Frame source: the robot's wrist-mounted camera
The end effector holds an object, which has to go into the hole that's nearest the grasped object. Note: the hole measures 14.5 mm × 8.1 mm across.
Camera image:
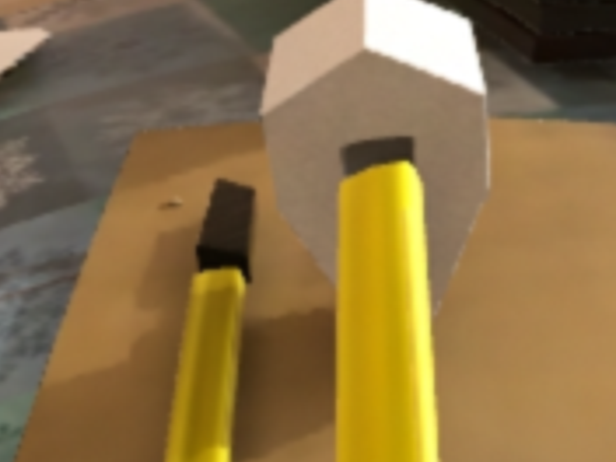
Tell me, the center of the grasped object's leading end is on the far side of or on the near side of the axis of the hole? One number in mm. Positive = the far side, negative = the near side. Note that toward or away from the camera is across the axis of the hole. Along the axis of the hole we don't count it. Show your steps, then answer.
Leading end at (378, 182), hole at (378, 156)
Gap along the axis ≈ 26.8 mm
Pushed straight in, it lands at (377, 119)
Its miss has a component of 36.7 px to the near side
Scale that way ≈ 4.41 px/mm
Offset = 36.7 / 4.41 = 8.3 mm
Final answer: -8.3
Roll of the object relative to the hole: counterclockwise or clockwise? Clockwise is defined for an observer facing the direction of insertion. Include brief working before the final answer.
Across its leading end, its midline runs from (343, 193) to (414, 170)
Matched to the hole, that would run from (340, 185) to (417, 179)
So it's rolled about 17° counterclockwise
Final answer: counterclockwise
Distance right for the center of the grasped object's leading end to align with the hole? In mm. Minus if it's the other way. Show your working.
Leading end at (378, 182), hole at (378, 156)
Gap along the axis ≈ 26.8 mm
Pushed straight in, it lands at (377, 119)
Its miss has a component of 0.4 px left
Scale that way ≈ 5.29 px/mm
Offset = 0.4 / 5.29 = 0.1 mm
Final answer: 0.1
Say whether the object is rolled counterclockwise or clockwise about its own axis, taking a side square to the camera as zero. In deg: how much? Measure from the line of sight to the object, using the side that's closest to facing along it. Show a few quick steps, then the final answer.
Across its leading end, its midline runs from (343, 193) to (414, 170)
Square to the camera, that would run from (340, 183) to (417, 181)
So it's rolled about 21° counterclockwise
Final answer: counterclockwise, 21°
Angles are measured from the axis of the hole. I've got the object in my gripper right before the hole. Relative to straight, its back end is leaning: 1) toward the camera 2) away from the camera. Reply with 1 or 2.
2
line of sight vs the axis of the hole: 27°
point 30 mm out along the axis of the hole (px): (380, 230)
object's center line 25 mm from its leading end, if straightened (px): (380, 256)
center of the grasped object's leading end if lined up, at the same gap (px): (379, 221)
